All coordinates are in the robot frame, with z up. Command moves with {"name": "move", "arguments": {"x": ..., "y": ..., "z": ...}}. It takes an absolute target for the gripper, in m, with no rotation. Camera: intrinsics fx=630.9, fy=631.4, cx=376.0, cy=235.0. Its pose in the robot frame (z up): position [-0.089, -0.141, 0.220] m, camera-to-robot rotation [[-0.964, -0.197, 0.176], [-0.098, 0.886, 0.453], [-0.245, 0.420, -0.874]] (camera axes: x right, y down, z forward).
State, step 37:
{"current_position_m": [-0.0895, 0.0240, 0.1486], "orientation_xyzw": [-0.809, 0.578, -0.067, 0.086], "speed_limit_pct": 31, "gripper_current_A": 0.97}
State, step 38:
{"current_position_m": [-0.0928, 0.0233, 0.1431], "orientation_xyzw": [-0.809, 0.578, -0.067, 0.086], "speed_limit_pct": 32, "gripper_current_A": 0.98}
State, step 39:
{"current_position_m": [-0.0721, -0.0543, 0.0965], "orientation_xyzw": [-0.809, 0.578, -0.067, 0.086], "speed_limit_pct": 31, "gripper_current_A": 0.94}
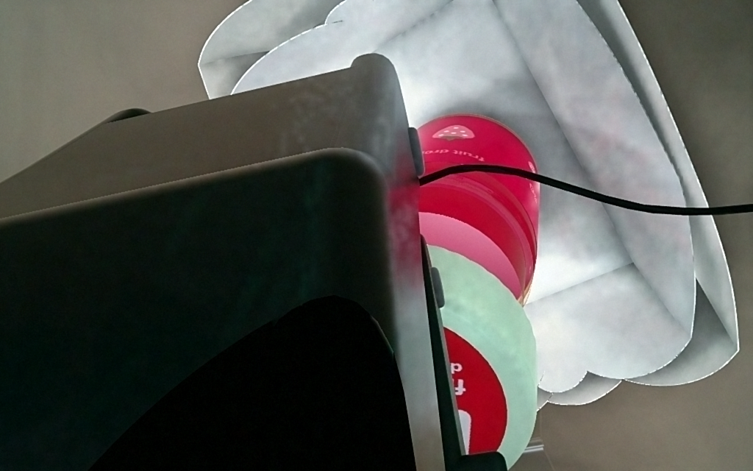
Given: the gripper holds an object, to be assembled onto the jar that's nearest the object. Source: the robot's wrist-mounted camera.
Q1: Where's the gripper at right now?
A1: [-0.0721, -0.0543, 0.0965]
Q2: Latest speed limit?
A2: 31%
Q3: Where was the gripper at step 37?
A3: [-0.0895, 0.0240, 0.1486]
